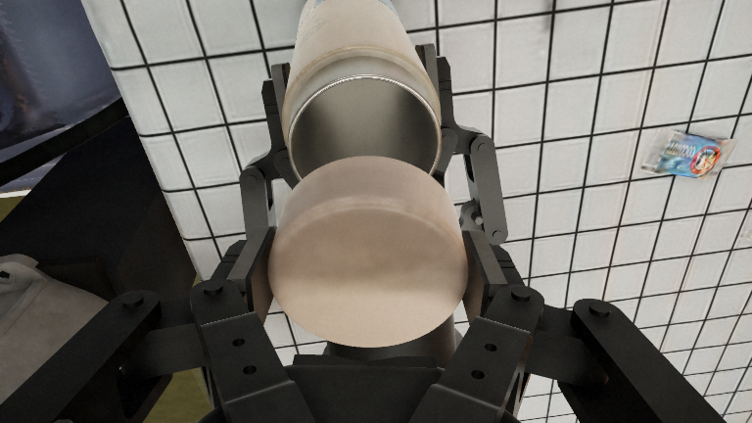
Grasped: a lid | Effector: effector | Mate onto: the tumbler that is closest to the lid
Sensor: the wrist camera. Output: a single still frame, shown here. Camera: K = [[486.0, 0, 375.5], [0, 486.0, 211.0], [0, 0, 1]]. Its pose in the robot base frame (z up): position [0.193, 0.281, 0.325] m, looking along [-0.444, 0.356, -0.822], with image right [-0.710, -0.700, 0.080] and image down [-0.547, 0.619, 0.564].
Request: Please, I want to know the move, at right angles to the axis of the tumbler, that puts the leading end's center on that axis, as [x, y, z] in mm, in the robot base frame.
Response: [16.6, -16.9, 0.0]

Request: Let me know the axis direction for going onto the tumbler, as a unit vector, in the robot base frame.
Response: [0.00, 0.00, -1.00]

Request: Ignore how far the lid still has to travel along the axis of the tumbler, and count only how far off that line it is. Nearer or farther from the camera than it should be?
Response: farther

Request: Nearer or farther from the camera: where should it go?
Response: nearer

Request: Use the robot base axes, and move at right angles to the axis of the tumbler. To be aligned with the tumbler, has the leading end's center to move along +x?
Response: Yes

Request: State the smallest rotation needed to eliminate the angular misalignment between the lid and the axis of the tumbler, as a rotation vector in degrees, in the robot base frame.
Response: [4, -3, 0]

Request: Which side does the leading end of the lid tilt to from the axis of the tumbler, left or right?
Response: Right

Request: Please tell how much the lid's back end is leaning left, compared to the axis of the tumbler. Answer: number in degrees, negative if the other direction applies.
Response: 5

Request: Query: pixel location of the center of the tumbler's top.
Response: (365, 150)

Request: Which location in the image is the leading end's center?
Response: (369, 233)

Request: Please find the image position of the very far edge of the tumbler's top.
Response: (373, 213)

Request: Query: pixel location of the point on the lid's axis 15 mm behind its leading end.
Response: (368, 261)

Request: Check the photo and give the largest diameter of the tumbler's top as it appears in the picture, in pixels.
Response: 156

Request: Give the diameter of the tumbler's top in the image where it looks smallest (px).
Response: 140

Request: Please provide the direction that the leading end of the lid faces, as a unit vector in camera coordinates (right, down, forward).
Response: [0.01, -0.57, 0.82]

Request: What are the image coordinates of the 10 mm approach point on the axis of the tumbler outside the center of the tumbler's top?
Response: (367, 163)

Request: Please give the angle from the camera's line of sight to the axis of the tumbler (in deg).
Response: 27

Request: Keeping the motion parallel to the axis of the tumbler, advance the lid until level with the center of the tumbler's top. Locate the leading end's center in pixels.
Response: (366, 204)
